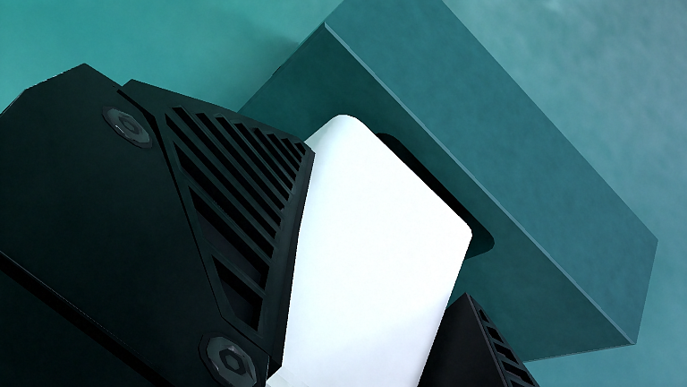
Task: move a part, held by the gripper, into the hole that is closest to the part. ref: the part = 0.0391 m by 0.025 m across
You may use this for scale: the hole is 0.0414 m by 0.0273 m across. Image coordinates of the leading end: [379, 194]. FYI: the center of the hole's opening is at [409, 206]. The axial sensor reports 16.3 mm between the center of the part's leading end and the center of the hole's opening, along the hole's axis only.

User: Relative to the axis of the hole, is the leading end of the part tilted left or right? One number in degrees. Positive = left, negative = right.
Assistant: 3

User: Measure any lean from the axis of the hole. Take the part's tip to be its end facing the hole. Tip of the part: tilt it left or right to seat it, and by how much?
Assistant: Right by 3°

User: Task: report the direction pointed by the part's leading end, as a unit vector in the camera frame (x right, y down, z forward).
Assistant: [0.39, -0.65, 0.66]

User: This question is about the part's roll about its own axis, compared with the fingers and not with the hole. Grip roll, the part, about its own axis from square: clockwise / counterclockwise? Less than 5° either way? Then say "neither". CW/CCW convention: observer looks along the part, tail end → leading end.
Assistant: neither

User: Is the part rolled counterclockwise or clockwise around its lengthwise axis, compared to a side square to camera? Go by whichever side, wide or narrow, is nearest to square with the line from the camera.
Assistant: clockwise

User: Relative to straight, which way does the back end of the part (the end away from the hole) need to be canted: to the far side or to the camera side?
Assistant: Far side

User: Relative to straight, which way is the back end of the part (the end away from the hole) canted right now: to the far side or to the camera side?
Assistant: Camera side

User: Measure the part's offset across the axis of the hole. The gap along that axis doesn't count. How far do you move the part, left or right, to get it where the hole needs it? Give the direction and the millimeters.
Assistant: 7.4 mm right

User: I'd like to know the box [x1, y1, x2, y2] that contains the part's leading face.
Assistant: [282, 103, 482, 269]

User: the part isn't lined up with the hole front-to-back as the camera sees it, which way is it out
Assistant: forward, toward the camera

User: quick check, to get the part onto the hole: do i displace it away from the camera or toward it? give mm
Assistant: away from the camera, 17.7 mm

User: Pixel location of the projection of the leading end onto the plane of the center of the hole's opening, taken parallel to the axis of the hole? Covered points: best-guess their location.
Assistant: [408, 148]
